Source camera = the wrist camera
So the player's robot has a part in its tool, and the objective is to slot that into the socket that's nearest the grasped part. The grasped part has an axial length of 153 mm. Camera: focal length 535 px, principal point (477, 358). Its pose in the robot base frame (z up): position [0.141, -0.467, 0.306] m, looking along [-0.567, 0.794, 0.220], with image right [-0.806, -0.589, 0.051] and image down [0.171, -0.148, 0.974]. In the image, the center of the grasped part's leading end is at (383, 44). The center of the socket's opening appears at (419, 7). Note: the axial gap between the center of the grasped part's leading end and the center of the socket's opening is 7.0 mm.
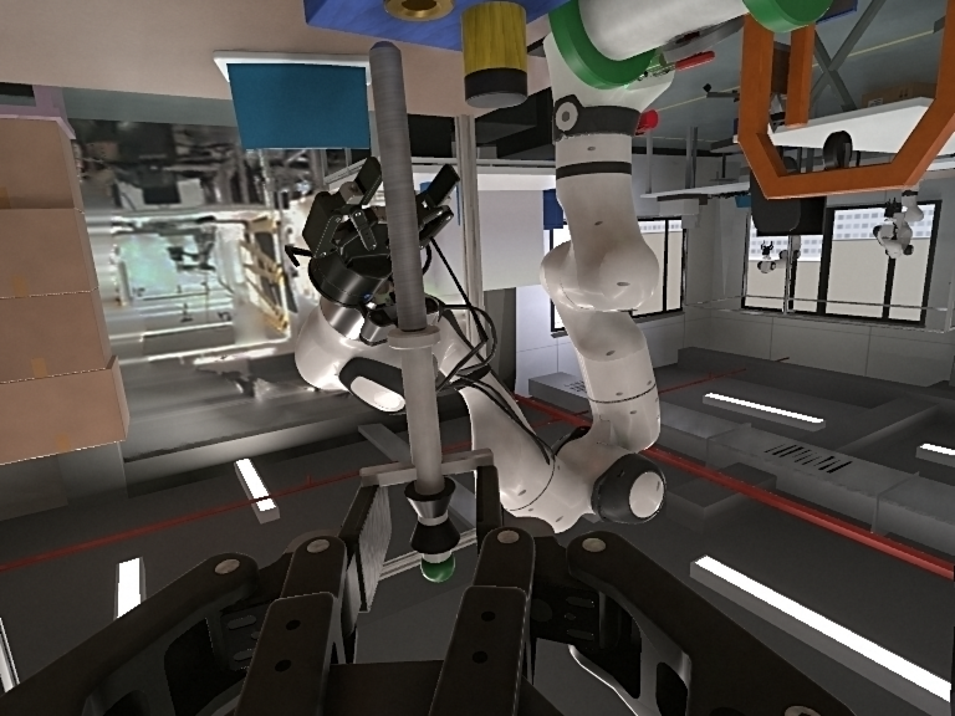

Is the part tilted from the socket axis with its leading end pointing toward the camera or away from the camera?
Toward
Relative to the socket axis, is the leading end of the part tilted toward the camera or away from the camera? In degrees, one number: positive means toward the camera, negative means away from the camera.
2
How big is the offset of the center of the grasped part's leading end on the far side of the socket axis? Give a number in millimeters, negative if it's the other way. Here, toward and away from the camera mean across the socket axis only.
2
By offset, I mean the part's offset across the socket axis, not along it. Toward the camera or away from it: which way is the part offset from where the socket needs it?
Away
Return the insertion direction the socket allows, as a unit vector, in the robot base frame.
[0.00, 0.00, -1.00]
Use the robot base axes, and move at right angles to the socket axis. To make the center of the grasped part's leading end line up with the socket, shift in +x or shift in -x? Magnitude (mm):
-x, 7 mm
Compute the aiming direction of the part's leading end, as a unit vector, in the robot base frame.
[0.04, -0.01, -1.00]
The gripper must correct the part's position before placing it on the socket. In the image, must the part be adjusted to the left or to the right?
To the right
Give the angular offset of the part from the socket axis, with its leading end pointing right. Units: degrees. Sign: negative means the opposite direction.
-1
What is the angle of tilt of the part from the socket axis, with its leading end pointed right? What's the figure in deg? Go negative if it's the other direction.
-1
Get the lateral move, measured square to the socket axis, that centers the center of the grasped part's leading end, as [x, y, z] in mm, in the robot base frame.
[-6.9, -6.6, 0.0]
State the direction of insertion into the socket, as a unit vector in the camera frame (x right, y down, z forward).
[-0.05, -0.97, -0.22]
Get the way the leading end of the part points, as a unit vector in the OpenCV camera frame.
[-0.07, -0.97, -0.25]
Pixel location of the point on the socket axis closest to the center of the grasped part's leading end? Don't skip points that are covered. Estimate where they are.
(421, 40)
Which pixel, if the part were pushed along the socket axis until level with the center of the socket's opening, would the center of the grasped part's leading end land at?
(381, 12)
